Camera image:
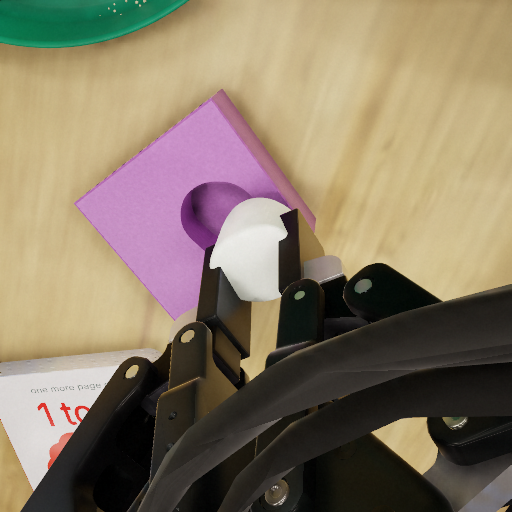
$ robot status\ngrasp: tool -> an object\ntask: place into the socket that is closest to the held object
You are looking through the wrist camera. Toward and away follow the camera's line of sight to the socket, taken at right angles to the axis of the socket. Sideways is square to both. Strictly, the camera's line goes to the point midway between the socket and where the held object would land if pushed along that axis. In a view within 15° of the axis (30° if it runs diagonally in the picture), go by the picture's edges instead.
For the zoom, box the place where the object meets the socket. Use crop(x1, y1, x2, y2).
crop(160, 50, 440, 330)
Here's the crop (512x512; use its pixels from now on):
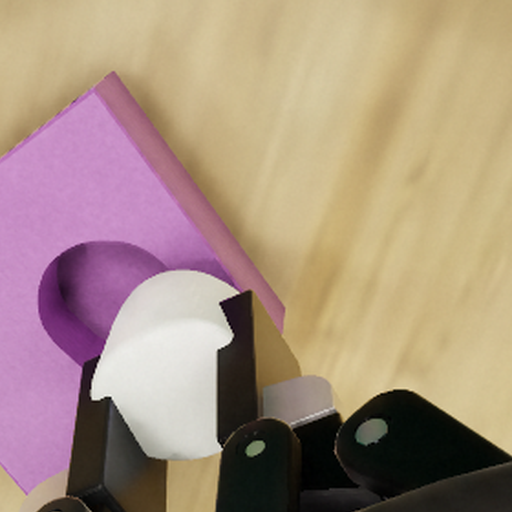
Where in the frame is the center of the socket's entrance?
x=114, y=309
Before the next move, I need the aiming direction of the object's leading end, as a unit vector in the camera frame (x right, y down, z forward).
[0.14, -0.43, 0.89]
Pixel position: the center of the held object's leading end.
x=194, y=331
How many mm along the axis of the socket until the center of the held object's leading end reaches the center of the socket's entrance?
6.1 mm
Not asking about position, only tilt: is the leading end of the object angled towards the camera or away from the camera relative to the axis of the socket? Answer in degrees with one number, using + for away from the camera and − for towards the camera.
-1
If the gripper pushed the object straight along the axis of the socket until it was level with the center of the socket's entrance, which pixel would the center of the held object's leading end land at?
x=198, y=319
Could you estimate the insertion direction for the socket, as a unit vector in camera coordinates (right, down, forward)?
[0.13, -0.42, 0.90]
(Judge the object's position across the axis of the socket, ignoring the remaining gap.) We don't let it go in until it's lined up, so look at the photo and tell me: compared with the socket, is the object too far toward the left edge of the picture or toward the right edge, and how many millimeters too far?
Toward the right edge, 16.6 mm
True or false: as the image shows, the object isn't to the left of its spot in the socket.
True
